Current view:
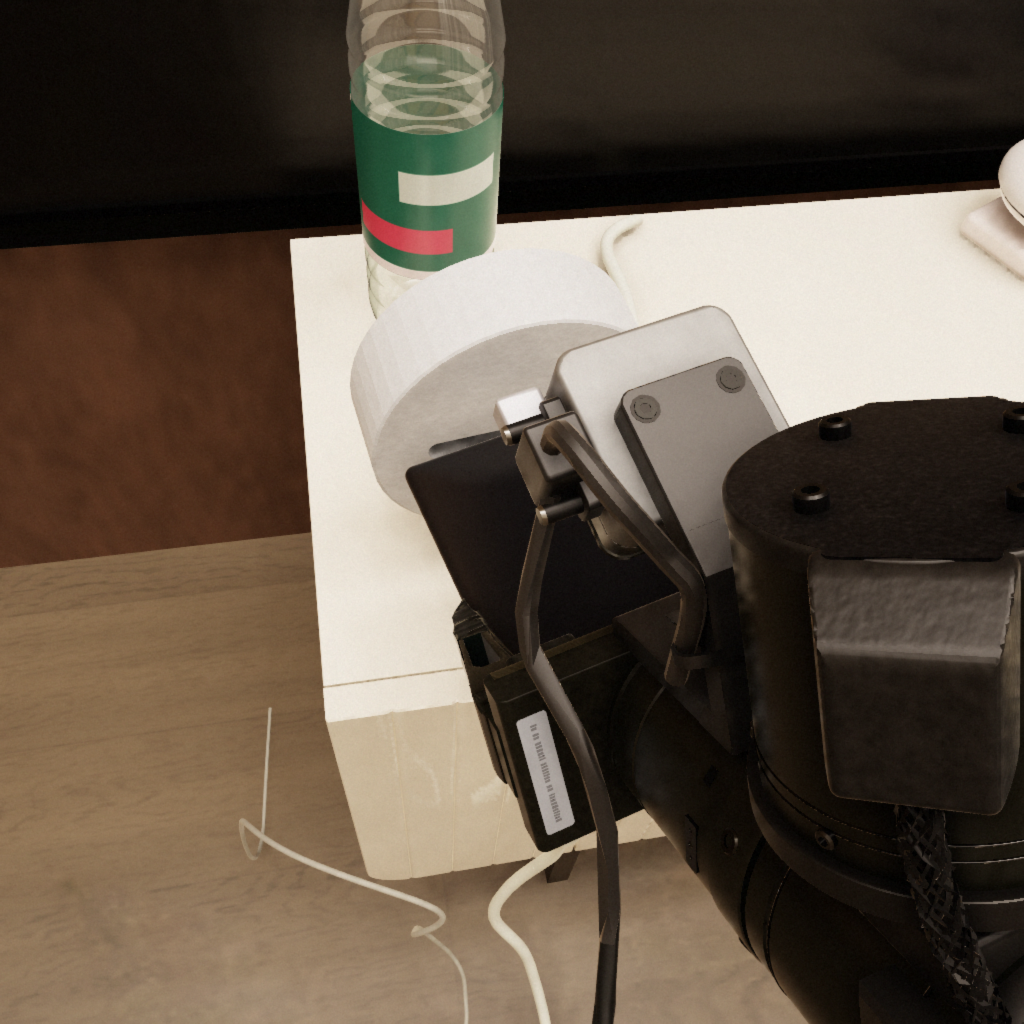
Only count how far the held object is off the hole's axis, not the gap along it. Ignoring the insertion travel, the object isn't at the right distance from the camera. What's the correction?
Move it farther from the camera.
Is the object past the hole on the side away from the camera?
No
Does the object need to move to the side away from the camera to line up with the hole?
Yes
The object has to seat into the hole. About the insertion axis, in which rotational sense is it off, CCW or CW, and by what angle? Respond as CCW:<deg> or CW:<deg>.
CCW:3
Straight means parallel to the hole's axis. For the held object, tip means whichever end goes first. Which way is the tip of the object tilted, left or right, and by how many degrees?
Left, 6 degrees
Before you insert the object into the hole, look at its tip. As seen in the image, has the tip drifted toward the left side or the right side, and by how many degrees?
The left side, 6 degrees
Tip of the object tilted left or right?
Left
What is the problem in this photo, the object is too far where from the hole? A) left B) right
A
